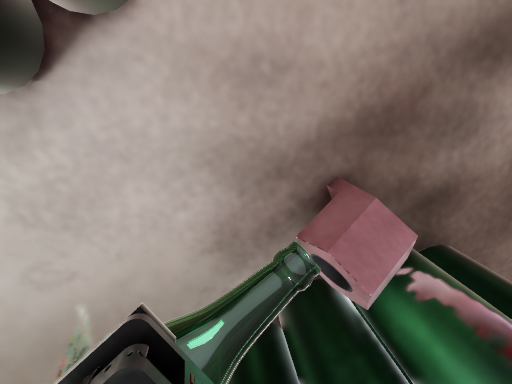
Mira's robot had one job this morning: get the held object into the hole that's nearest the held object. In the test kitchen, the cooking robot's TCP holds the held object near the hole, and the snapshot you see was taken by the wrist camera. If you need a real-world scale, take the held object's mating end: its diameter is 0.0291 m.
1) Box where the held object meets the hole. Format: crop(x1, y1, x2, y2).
crop(190, 134, 440, 384)
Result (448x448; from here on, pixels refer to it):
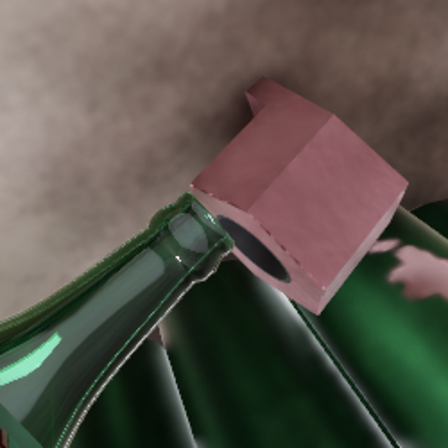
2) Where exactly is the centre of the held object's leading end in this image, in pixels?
(211, 217)
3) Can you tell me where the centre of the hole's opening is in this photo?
(251, 248)
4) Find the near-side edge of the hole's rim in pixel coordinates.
(260, 241)
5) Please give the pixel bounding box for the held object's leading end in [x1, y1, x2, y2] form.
[187, 189, 236, 245]
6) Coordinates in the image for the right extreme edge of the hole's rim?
(285, 280)
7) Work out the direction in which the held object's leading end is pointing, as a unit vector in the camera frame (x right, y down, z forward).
[0.76, -0.65, 0.07]
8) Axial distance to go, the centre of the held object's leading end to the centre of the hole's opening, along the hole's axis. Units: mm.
2.6 mm
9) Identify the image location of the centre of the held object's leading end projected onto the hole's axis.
(246, 253)
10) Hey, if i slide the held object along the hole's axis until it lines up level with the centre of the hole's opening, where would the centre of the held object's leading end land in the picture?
(215, 212)
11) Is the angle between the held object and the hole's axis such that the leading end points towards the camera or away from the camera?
towards
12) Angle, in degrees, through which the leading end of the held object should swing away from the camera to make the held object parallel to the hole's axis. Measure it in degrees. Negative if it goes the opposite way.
9
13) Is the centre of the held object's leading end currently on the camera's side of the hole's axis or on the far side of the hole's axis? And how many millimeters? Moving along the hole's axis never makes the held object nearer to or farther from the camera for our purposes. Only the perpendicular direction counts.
Unclear from this view: probably between 11.0 mm to the camera's side and 1.0 mm to the far side. I'd look again from closer, or from another side.
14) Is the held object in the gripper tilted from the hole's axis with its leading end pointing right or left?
right
